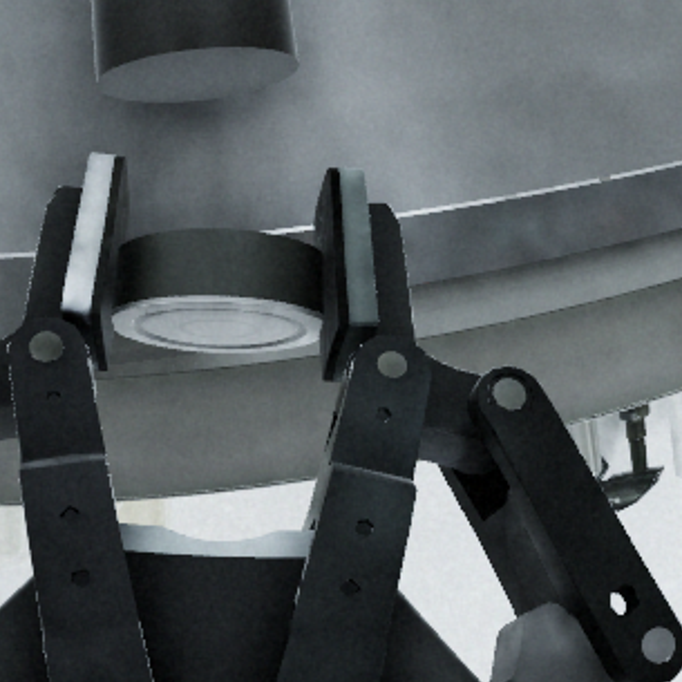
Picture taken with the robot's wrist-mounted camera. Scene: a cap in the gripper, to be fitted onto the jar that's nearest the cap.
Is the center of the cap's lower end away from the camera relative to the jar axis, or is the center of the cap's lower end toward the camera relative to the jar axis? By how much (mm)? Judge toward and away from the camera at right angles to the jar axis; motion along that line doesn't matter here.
0.0 mm
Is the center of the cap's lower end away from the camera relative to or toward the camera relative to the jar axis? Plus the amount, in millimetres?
0.0 mm
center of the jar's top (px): [198, 77]
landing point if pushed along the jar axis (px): [200, 77]
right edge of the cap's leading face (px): [328, 265]
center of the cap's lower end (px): [221, 265]
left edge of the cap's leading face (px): [114, 261]
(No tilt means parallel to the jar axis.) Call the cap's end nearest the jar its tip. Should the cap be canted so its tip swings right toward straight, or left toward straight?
Left
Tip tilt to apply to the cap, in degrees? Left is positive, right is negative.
+8°
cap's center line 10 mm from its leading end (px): [219, 315]
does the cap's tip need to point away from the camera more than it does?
no
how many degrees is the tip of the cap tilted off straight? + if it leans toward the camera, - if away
-16°
